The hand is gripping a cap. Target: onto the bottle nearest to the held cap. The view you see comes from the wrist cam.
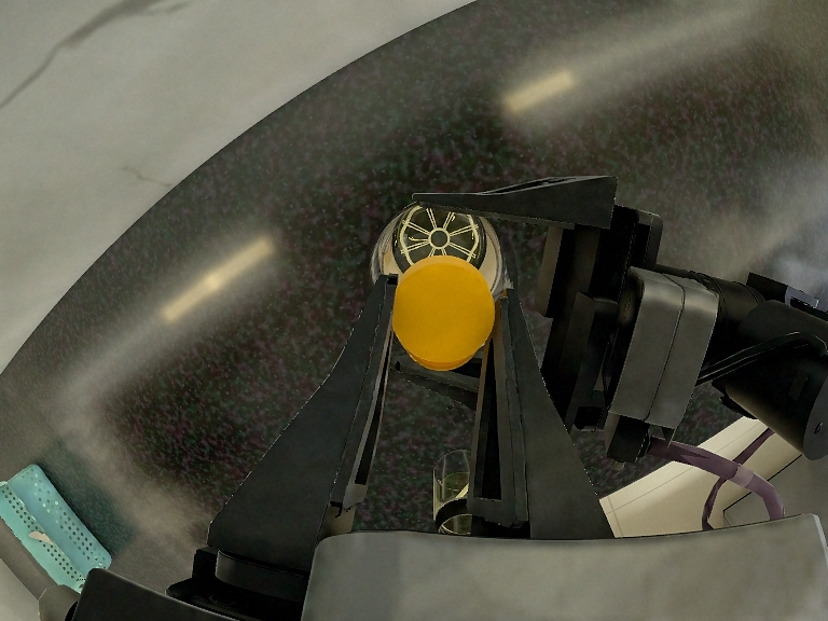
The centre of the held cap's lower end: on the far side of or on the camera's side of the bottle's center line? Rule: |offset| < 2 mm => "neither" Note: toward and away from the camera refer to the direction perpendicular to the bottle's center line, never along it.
camera's side
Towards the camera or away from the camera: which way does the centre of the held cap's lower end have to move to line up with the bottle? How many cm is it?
away, 1.1 cm
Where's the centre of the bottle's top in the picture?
(441, 334)
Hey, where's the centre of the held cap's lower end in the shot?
(442, 303)
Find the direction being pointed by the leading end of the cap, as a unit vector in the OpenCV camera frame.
[0.05, -0.28, 0.96]
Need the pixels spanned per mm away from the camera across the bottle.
3.0
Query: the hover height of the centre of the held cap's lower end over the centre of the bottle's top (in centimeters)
0.2 cm
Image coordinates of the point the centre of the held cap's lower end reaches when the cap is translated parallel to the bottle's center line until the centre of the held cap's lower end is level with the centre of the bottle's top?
(442, 301)
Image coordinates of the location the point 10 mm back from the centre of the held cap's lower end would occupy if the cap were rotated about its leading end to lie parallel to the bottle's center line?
(442, 312)
